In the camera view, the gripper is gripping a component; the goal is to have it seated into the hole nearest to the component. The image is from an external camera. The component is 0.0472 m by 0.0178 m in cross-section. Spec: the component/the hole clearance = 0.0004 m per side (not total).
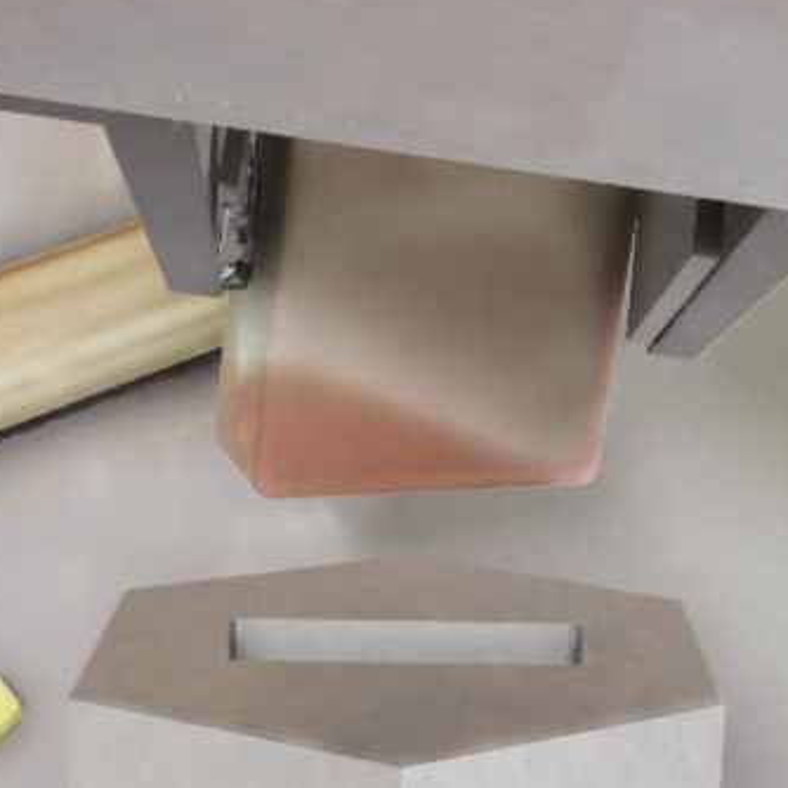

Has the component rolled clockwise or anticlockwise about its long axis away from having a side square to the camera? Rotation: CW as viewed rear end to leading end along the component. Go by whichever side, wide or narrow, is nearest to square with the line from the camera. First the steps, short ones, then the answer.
Across its leading end, its midline runs from x=232, y=477 to x=566, y=466
Square to the camera, that would run from x=226, y=449 to x=582, y=493
So it's rolled about 23° anticlockwise
Answer: anticlockwise
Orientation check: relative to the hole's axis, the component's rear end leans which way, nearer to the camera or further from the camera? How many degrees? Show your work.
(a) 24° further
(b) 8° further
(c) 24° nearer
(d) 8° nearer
If it were straight, the component would be seen about 77° from end-on
It's seen about 69° from end-on
Its rear end leans 77 - 69 = 8° nearer to the camera, so its leading end points further from the camera
Answer: d
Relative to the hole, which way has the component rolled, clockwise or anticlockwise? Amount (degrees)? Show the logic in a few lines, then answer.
Across its leading end, its midline runs from x=232, y=477 to x=566, y=466
Matched to the hole, that would run from x=225, y=450 to x=582, y=491
So it's rolled about 22° anticlockwise
Answer: 22° anticlockwise
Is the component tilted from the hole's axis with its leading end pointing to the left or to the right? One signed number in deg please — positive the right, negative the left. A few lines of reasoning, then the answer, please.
Leading end at x=407, y=471
30 mm back along its center line: x=433, y=249
If it were straight, that would be at x=411, y=240
The difference has a component of 21.6 px to the right
At about 8.06 px/mm, that's 21.6 / 8.06 = 2.7 mm
Its rear end leans asin(2.7 / 30) = 5° that way, so its leading end points to the left
Answer: -5
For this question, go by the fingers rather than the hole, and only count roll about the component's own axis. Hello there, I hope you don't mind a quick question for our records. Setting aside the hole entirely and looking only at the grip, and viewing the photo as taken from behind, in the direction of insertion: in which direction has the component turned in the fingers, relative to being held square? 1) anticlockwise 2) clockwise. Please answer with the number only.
1
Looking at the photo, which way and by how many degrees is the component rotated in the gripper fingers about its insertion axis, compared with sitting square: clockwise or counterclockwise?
counterclockwise, 21°
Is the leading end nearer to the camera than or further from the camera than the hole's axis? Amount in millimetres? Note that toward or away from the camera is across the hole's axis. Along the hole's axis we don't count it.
0.5 mm nearer
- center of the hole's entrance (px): x=407, y=641
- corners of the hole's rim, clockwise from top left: x=230, y=618, x=581, y=624, x=591, y=664, x=216, y=659
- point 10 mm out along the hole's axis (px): x=409, y=569
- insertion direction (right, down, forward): [-0.07, 0.96, 0.26]
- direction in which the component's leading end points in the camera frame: [-0.18, 0.91, 0.38]
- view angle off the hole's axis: 73°
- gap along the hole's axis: 23.3 mm
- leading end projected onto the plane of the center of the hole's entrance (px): x=403, y=642
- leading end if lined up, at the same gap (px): x=410, y=470
